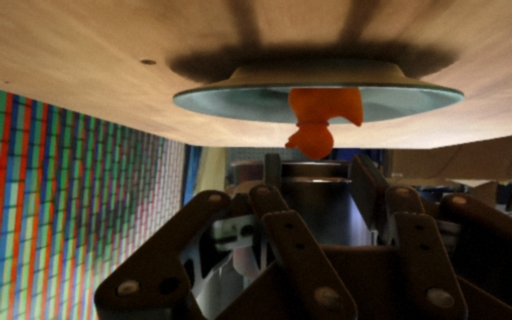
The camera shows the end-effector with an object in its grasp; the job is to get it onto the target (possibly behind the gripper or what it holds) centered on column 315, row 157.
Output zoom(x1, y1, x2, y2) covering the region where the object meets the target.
zoom(160, 80, 390, 310)
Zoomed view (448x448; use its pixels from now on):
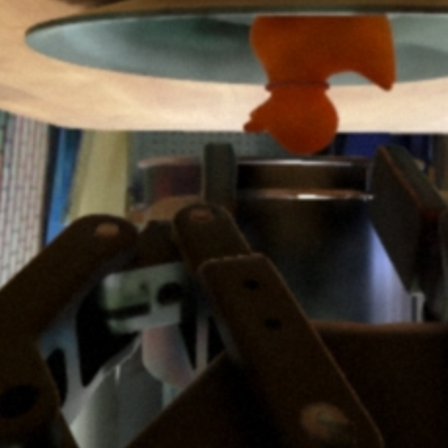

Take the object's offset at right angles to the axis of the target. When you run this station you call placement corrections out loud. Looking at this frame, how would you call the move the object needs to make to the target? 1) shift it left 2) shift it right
2

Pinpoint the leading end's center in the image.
(276, 162)

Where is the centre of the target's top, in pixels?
(303, 151)

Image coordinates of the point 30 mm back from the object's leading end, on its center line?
(276, 249)

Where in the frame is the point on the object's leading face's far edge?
(279, 167)

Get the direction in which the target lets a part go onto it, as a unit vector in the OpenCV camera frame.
[0.02, -1.00, 0.04]

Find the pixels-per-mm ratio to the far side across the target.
0.1

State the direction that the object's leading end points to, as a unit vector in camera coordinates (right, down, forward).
[0.01, -1.00, 0.06]

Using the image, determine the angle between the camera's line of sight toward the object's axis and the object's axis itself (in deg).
87°

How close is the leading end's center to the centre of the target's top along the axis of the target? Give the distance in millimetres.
3.7 mm

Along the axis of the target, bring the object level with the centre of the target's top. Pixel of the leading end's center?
(276, 151)

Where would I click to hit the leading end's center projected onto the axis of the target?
(303, 162)

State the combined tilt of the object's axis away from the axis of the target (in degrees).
1°
